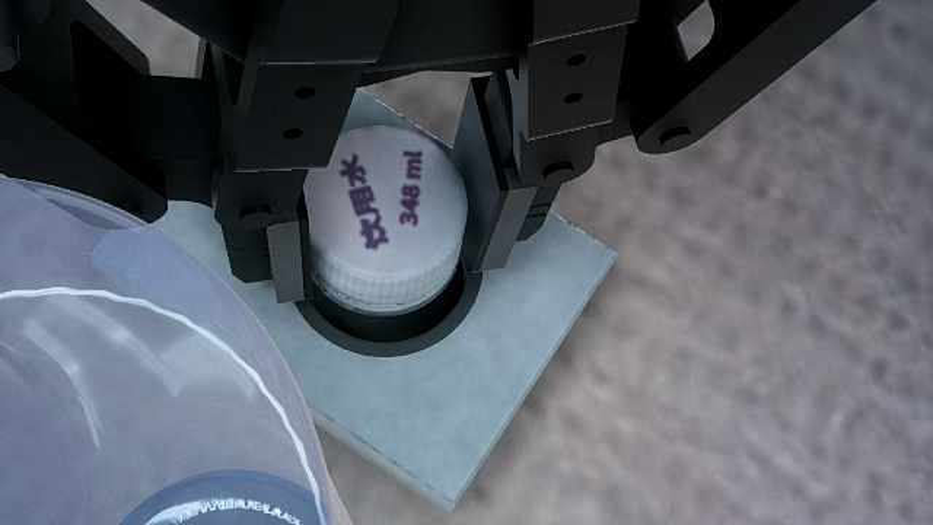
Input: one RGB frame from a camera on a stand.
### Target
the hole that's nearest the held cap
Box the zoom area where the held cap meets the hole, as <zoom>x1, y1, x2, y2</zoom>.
<zoom>200, 120, 570, 490</zoom>
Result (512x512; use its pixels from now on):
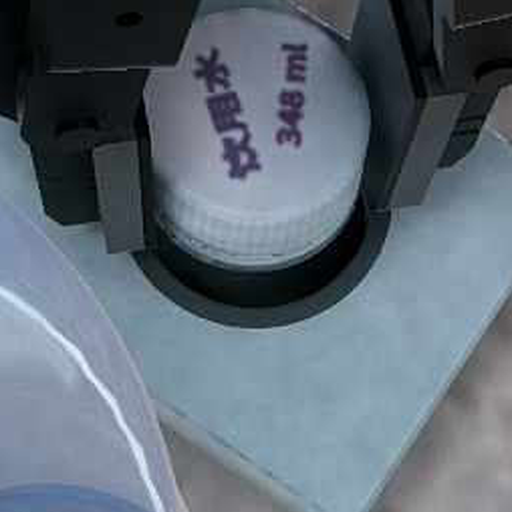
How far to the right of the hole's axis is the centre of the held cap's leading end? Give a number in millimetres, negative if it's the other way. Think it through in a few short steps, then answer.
Leading end at (250, 166), hole at (255, 194)
Gap along the axis ≈ 3.9 mm
Pushed straight in, it lands at (250, 175)
Its miss has a component of 6.2 px to the left
Scale that way ≈ 7.03 px/mm
Offset = 6.2 / 7.03 = 0.9 mm
So: -0.9
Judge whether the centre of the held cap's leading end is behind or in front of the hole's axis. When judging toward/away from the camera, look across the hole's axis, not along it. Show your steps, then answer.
Leading end at (250, 166), hole at (255, 194)
Gap along the axis ≈ 3.9 mm
Pushed straight in, it lands at (250, 175)
Its miss has a component of 19.1 px away from the viewer
Scale that way ≈ 6.63 px/mm
Offset = 19.1 / 6.63 = 2.9 mm
So: behind
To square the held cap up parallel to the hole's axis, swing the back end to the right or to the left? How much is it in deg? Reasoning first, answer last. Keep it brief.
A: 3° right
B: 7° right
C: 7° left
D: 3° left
Leading end at (250, 166)
10 mm back along its center line: (255, 138)
If it were straight, that would be at (251, 140)
The difference has a component of 3.8 px to the right
At about 7.49 px/mm, that's 3.8 / 7.49 = 0.5 mm
Its back end leans asin(0.5 / 10) = 3° that way, so its leading end points to the left
So: D
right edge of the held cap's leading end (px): (361, 173)
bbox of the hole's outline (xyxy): [138, 87, 371, 307]
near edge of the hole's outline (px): (250, 308)
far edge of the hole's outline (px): (260, 86)
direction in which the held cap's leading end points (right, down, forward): [-0.14, 0.34, 0.93]
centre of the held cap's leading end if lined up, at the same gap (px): (256, 185)
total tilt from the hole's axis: 3°
